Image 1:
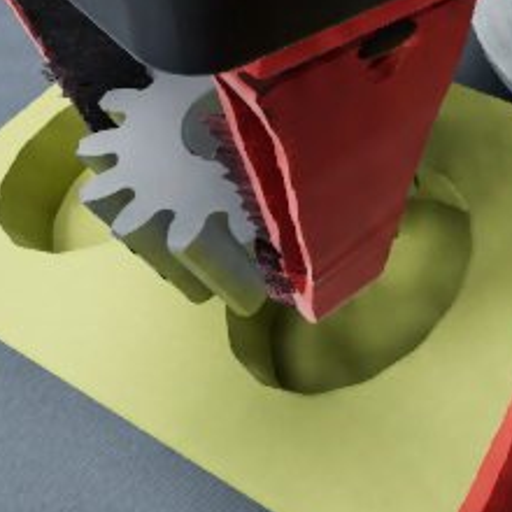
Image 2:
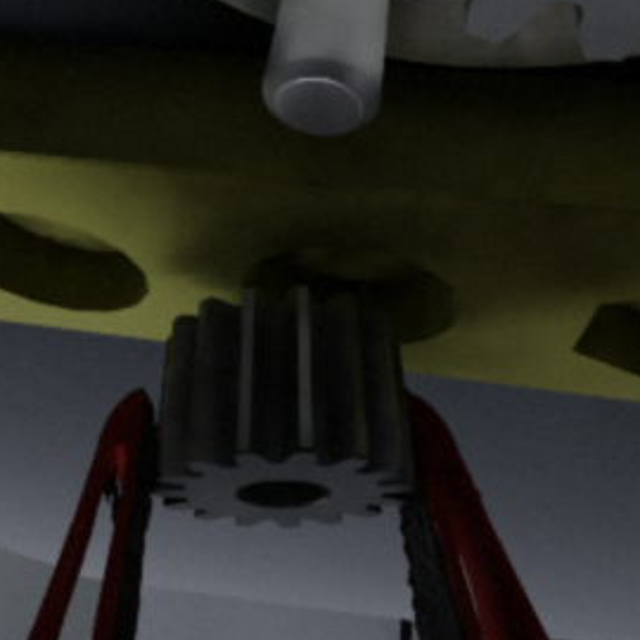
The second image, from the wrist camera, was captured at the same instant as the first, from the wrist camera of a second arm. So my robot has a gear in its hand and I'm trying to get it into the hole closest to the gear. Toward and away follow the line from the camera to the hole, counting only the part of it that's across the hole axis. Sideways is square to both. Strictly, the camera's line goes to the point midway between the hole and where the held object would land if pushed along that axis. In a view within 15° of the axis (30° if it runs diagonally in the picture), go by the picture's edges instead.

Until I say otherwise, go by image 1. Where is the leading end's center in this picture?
[293, 194]
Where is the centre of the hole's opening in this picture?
[352, 265]
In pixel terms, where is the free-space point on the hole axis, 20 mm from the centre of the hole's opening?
[299, 213]
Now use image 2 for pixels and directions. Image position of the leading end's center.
[283, 340]
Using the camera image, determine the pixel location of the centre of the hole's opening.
[349, 301]
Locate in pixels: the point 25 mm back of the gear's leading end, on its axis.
[283, 490]
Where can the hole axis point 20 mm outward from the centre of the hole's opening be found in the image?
[339, 406]
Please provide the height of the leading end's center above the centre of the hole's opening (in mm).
11 mm
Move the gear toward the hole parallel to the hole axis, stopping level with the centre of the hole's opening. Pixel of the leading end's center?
[291, 285]
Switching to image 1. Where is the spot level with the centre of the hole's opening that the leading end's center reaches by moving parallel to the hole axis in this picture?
[321, 223]
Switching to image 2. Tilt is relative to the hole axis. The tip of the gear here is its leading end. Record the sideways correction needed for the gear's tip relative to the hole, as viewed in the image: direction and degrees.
Right, 9°
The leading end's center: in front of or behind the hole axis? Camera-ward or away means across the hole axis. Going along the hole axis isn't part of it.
In front
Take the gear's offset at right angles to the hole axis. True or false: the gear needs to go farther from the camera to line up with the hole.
True
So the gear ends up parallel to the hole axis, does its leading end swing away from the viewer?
No
